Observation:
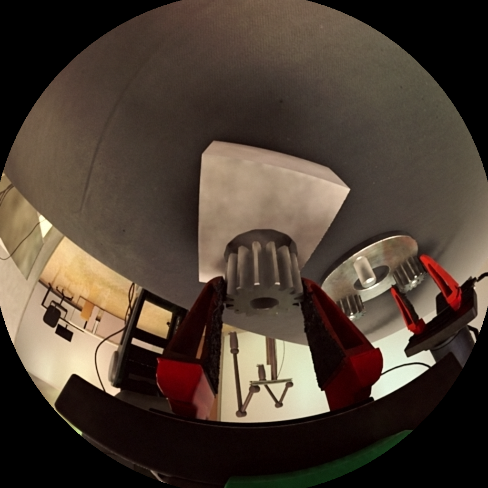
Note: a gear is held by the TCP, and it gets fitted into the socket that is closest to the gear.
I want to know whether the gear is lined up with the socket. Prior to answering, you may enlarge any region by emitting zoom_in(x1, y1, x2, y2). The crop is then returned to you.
zoom_in(180, 180, 320, 320)
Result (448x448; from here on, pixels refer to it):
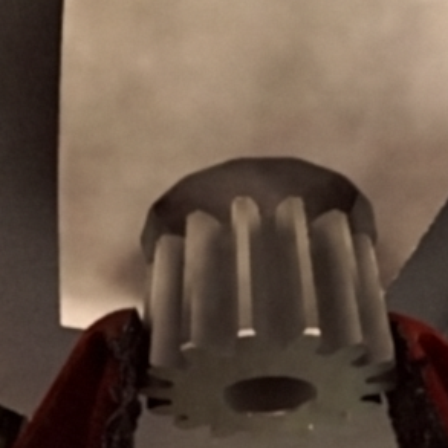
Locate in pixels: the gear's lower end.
[261, 273]
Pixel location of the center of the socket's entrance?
[259, 247]
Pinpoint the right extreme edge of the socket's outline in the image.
[377, 237]
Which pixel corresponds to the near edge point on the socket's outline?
[252, 156]
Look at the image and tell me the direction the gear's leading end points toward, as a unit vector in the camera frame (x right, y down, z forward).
[0.02, -0.72, 0.69]
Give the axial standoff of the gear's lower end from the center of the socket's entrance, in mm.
2.6 mm
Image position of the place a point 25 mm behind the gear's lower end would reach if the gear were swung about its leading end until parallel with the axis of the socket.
[269, 395]
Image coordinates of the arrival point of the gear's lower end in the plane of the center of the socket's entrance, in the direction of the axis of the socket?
[261, 262]
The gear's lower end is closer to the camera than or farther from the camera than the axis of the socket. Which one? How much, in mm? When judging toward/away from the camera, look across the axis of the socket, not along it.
Farther, 4.5 mm
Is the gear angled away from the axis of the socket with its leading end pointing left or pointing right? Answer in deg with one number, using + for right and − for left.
0
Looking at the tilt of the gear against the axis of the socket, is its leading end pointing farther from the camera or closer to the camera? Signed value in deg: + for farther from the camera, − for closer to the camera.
-1
